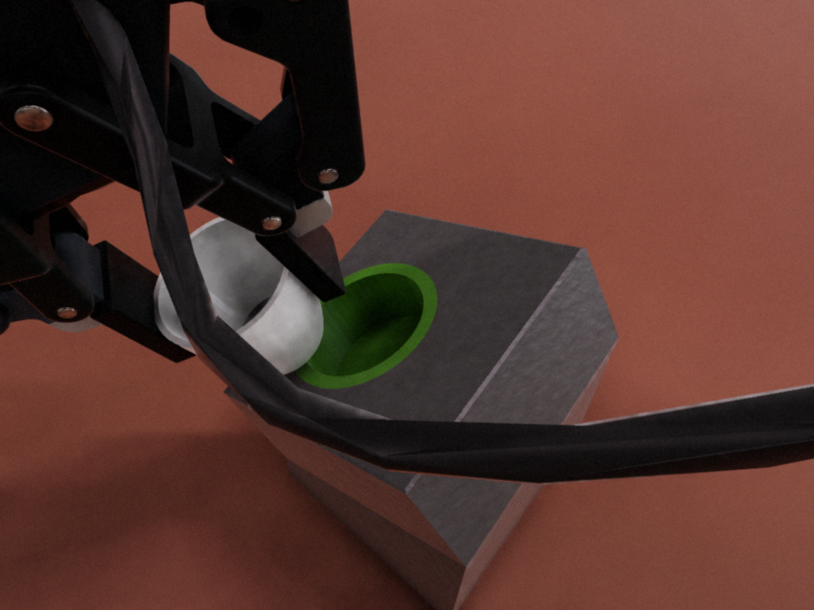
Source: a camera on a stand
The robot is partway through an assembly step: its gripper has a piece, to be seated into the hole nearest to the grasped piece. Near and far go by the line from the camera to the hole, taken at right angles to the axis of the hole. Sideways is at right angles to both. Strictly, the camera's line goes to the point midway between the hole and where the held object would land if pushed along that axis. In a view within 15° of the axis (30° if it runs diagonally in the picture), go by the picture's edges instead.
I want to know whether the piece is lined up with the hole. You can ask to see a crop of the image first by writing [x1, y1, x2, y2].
[110, 180, 470, 540]
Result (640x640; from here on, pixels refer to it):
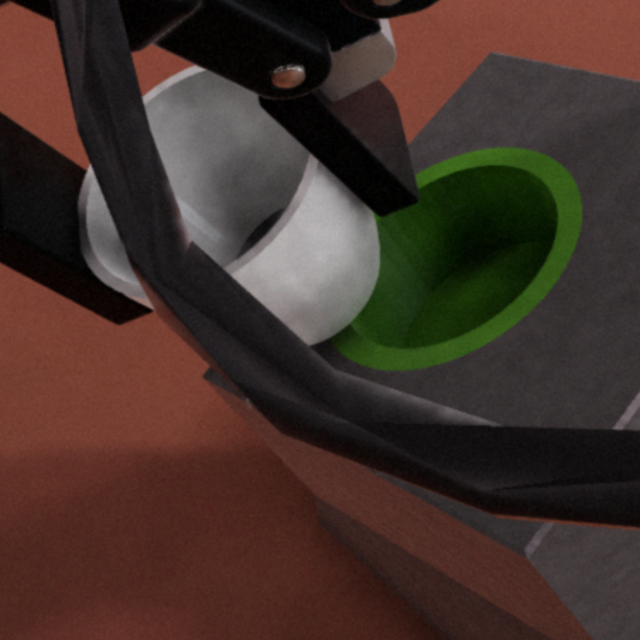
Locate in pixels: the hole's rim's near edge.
(499, 313)
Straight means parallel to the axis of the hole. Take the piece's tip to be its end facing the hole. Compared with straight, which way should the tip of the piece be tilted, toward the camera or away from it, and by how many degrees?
Toward the camera, 14°
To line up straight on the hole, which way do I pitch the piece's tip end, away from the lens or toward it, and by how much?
Toward the lens, 14°
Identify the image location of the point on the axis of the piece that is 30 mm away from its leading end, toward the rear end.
(217, 191)
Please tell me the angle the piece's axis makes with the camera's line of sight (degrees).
41°
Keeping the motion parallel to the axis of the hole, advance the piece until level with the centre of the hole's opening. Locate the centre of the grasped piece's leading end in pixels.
(332, 304)
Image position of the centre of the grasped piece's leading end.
(311, 277)
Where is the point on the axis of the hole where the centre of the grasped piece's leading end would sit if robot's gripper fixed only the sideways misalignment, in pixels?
(428, 223)
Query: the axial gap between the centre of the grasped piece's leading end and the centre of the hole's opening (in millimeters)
8 mm
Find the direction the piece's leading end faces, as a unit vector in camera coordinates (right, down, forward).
[0.36, 0.48, 0.80]
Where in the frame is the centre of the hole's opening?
(447, 252)
